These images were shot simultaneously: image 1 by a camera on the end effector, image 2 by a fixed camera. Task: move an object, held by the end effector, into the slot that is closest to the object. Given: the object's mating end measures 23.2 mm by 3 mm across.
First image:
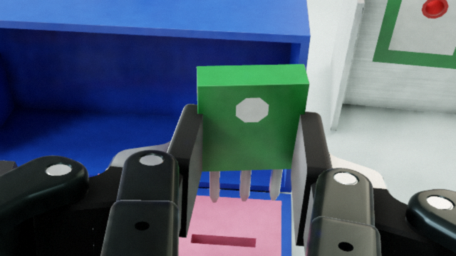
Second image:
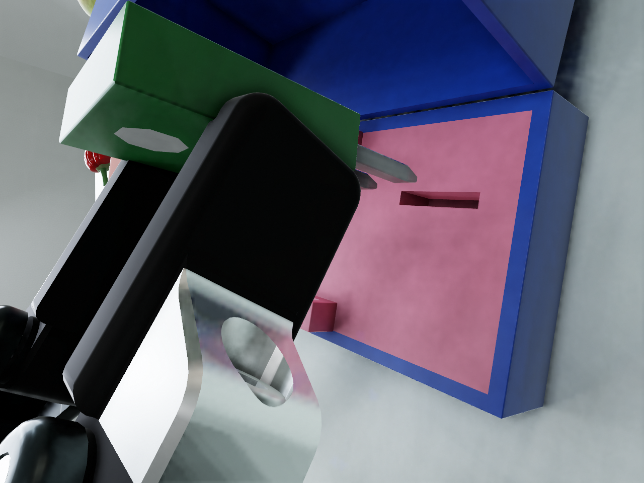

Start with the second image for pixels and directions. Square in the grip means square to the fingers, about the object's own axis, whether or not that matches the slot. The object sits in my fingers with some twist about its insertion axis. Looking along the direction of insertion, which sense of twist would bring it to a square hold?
Clockwise
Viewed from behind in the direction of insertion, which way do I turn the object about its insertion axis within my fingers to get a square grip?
Clockwise
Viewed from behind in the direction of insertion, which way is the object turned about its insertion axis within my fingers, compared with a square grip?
Anticlockwise
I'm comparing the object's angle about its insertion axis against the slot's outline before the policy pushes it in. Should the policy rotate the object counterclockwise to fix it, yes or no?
No.
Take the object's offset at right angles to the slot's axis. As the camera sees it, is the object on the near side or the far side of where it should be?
the near side
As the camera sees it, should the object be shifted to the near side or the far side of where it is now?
the far side
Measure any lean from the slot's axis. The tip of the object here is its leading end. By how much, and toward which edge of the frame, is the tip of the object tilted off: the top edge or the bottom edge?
2.9° toward the bottom edge
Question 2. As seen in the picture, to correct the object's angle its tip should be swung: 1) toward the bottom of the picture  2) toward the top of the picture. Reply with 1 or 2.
2
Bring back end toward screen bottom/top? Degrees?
Toward screen bottom, 2.9°
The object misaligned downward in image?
Yes
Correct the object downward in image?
No
